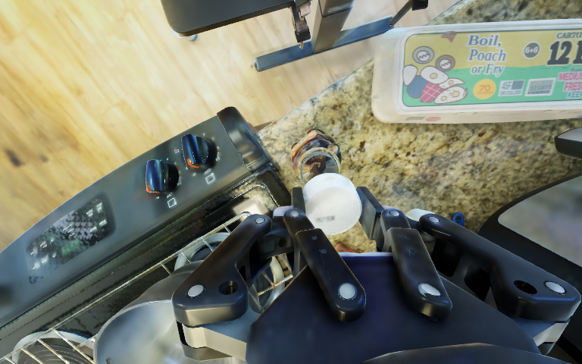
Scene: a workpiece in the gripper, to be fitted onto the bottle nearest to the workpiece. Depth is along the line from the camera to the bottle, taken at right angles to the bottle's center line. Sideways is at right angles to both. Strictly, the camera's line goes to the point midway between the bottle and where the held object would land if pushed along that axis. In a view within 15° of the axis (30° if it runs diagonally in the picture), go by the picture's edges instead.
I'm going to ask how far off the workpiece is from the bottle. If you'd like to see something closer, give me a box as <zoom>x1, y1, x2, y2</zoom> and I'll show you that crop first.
<zoom>280, 140, 380, 240</zoom>
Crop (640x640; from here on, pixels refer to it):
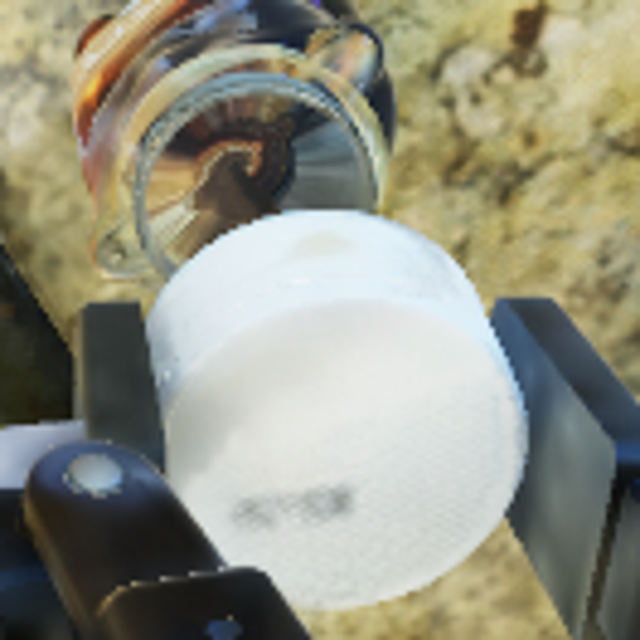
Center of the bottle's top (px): (257, 208)
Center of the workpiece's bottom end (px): (310, 369)
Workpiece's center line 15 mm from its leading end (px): (332, 442)
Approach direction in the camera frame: [0.03, -0.29, 0.96]
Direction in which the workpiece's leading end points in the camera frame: [-0.02, -0.46, 0.89]
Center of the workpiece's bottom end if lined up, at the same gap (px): (287, 291)
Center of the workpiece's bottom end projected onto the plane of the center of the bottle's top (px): (277, 273)
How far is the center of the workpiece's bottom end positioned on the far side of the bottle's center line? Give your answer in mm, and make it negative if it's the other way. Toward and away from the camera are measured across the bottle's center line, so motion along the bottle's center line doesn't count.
9.8
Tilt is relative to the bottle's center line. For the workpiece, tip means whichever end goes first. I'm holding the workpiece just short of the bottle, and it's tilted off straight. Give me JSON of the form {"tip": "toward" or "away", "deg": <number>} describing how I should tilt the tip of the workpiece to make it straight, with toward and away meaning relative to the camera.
{"tip": "away", "deg": 11.0}
